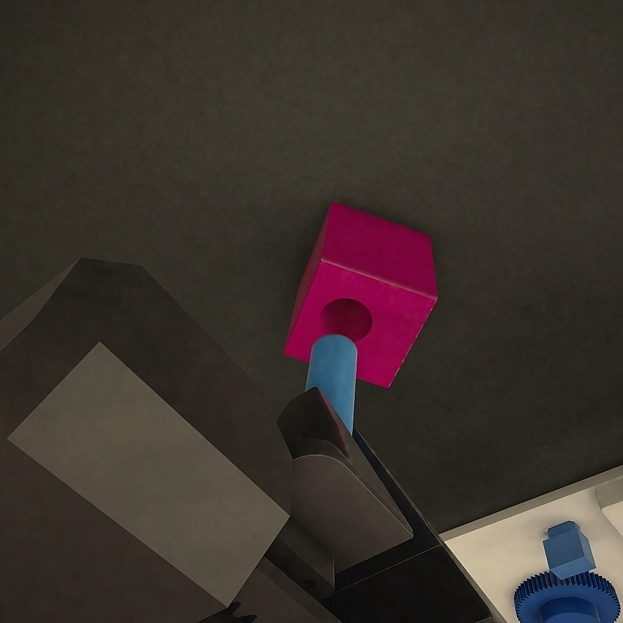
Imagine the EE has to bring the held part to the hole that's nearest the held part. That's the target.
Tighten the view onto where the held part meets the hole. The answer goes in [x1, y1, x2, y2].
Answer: [230, 240, 420, 430]
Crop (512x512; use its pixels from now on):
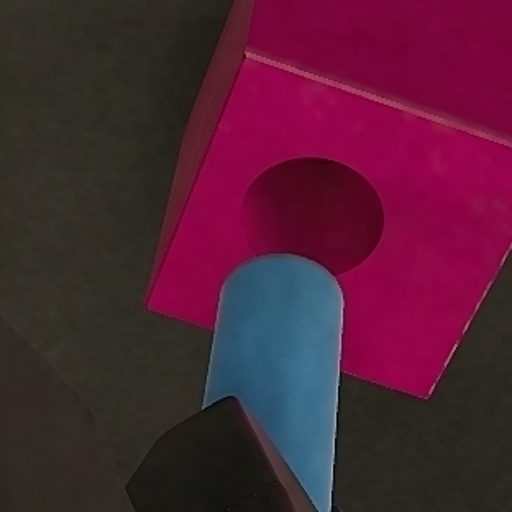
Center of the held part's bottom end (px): (282, 299)
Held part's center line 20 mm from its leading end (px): (270, 404)
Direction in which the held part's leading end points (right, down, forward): [0.10, -0.58, 0.81]
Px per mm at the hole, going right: 7.1
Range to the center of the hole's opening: 23.3 cm
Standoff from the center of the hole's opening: 22 mm
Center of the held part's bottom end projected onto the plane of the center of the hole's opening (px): (294, 202)
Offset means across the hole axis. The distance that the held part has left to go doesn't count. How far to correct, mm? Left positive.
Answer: -3 mm
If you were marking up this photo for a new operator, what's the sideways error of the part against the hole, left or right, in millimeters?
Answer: Left, 3 mm
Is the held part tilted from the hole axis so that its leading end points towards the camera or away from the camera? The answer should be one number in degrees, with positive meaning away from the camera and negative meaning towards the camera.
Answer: -1
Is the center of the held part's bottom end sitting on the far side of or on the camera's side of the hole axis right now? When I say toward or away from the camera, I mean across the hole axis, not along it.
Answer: Camera's side
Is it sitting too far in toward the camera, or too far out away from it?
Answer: Too far in toward the camera
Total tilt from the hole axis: 1°
